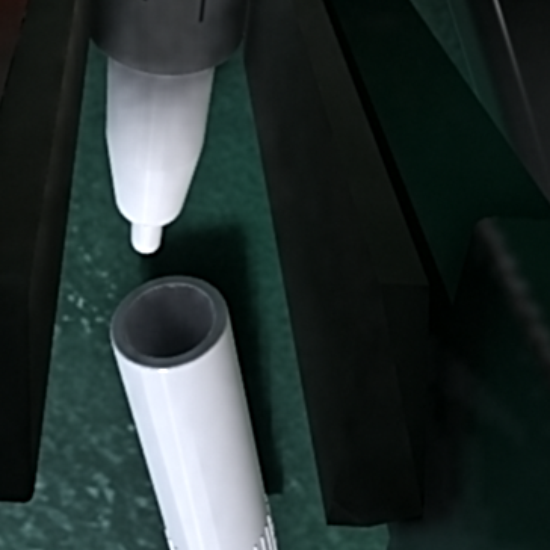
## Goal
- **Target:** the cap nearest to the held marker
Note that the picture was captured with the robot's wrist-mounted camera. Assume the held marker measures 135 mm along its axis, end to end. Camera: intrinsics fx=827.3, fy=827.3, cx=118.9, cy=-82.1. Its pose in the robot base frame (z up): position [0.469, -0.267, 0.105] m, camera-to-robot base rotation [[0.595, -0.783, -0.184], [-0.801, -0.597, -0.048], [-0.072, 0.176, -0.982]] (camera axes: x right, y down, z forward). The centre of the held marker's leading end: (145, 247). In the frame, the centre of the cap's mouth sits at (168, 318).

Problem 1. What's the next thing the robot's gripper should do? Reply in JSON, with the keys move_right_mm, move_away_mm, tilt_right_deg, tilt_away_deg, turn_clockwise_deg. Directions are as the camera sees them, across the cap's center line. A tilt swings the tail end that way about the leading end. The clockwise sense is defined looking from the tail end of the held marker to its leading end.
{"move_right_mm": 0.6, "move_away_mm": 3.1, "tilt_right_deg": -12, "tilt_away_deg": 15, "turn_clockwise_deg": 0}

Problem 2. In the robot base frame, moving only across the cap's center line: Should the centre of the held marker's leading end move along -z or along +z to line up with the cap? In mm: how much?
-z, 3 mm

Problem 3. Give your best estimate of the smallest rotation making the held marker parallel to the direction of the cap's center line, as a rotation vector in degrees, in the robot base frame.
[-11, 7, 15]

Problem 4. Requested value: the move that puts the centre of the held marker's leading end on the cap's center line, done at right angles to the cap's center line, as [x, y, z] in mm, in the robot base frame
[0.4, 0.3, -3.1]

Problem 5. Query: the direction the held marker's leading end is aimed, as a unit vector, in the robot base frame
[-0.79, -0.50, -0.36]

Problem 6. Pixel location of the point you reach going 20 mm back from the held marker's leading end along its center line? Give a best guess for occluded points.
(156, 119)

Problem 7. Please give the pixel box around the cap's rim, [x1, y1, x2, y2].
[124, 285, 213, 357]

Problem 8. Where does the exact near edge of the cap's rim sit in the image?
(177, 354)

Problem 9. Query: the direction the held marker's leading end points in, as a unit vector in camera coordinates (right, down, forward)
[-0.04, 0.85, 0.52]

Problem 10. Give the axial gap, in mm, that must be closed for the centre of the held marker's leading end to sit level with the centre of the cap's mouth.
14 mm

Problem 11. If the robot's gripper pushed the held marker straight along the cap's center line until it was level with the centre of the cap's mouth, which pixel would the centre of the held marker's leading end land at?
(168, 339)

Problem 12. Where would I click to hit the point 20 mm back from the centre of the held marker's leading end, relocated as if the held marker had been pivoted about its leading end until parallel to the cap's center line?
(107, 95)
